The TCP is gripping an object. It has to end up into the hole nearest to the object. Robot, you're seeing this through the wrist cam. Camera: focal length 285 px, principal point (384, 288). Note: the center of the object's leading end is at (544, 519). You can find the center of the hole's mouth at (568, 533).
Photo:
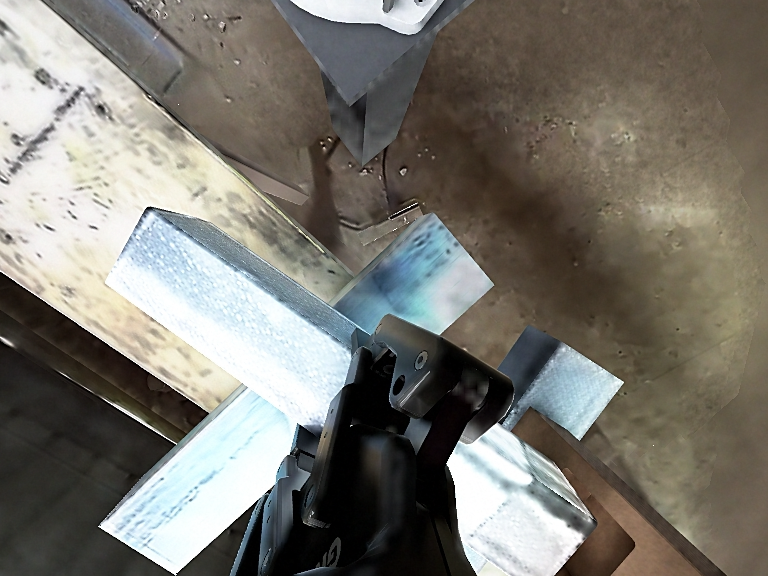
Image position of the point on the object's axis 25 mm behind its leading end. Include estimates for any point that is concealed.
(509, 495)
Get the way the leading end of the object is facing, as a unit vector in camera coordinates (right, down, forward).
[0.82, 0.57, -0.04]
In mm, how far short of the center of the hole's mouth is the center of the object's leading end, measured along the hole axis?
14.5 mm
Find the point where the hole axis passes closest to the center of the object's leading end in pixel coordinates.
(550, 524)
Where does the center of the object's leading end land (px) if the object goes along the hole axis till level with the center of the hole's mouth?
(561, 528)
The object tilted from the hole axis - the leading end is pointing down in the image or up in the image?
down
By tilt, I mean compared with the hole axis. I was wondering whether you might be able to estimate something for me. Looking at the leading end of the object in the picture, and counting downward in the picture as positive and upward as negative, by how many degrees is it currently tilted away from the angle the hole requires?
+6.3°
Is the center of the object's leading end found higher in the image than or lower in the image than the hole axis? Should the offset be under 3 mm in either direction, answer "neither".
neither
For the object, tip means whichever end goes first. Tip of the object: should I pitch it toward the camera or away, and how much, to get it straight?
Away, 11.1°
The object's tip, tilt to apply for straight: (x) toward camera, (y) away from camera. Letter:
y
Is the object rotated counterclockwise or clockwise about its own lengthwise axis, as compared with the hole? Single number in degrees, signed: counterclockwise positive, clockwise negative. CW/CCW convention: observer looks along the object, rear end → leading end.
-0.8
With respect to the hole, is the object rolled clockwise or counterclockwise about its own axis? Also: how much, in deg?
0.8° clockwise
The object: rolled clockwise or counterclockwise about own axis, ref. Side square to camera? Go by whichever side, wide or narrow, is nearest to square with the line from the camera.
clockwise
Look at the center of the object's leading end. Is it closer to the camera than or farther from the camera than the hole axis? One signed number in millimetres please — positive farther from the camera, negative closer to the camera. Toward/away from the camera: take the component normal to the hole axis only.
4.5
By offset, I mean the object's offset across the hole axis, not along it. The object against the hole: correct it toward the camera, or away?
toward the camera
